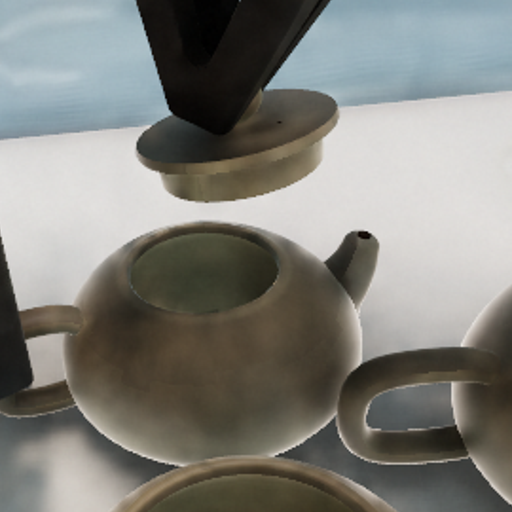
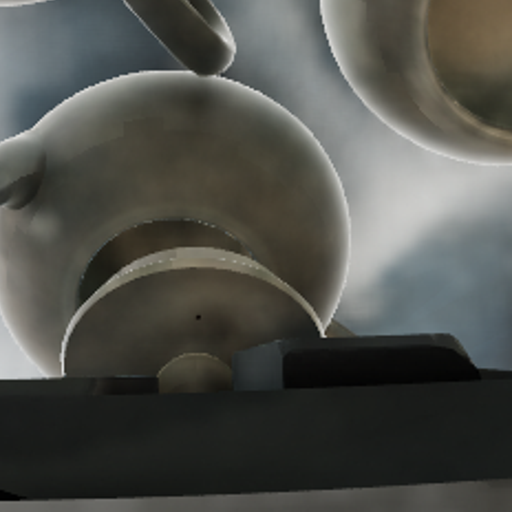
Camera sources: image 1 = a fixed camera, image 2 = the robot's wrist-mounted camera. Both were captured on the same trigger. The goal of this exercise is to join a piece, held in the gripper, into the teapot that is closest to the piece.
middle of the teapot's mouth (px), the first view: [202, 266]
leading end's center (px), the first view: [242, 168]
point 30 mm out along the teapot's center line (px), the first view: [193, 162]
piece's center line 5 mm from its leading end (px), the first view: [238, 147]
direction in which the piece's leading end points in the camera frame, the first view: [0.23, 0.85, 0.46]
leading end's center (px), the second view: [192, 327]
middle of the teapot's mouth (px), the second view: [172, 306]
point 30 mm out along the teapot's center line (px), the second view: [177, 390]
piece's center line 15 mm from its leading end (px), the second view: [195, 388]
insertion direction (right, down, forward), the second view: [-0.11, -0.49, 0.86]
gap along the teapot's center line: 33.6 mm
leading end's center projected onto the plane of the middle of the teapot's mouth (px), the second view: [185, 237]
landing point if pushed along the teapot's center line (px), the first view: [247, 290]
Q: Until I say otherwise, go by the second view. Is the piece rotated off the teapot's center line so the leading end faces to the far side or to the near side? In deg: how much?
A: near side, 10 degrees
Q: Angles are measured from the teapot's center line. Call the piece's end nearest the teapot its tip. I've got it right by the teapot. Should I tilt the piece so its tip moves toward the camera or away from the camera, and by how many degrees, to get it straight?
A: Tip away from the camera, 10°
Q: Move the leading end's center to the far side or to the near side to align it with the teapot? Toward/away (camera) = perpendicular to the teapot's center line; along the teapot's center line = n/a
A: far side
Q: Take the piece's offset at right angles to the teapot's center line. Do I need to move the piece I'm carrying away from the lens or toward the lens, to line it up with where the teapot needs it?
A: I need to move it away from the lens.
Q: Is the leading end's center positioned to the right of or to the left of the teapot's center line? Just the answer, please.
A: right
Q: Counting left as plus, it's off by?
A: -3.5 mm
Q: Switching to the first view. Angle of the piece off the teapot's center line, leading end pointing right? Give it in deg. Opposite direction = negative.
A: 7
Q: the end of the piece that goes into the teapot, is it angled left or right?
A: right
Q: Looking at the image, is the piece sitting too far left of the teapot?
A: No
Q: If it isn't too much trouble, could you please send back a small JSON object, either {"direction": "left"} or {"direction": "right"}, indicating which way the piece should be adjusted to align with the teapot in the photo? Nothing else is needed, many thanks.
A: {"direction": "left"}
